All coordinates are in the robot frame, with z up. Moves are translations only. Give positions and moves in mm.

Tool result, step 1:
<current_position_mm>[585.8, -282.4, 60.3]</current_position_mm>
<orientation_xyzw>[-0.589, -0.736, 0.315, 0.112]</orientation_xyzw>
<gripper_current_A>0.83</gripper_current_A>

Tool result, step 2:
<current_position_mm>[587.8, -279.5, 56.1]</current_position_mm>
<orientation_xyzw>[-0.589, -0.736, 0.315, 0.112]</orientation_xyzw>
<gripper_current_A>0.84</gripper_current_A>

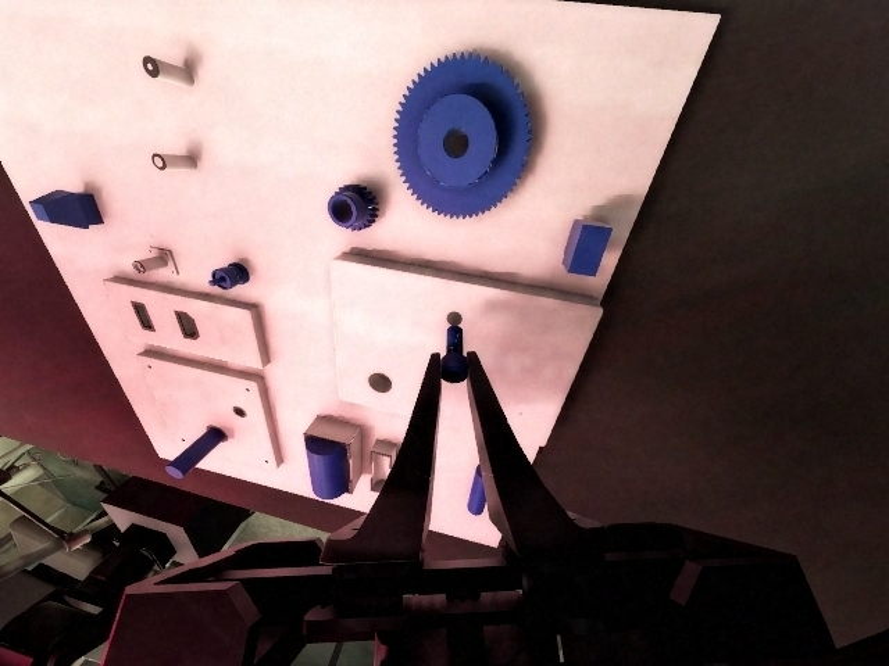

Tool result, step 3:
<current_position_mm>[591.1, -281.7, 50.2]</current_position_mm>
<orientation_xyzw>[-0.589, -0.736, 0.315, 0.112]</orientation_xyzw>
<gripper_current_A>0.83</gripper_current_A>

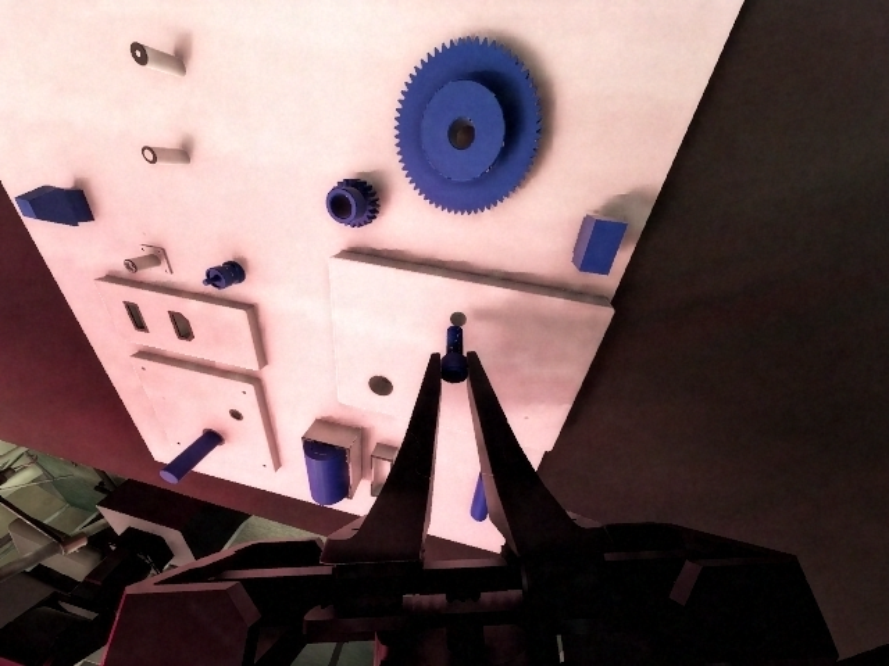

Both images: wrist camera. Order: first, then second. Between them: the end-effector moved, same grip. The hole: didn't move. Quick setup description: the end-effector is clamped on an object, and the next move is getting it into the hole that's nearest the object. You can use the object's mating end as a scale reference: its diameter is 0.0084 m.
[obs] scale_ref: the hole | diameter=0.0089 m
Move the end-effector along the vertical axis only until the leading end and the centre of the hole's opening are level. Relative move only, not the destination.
[0.0, 0.0, -12.2]
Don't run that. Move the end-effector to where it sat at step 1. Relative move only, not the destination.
[-5.3, -0.7, 10.1]
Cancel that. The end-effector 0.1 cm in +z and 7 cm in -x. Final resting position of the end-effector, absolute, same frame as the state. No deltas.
[521.1, -281.7, 51.2]
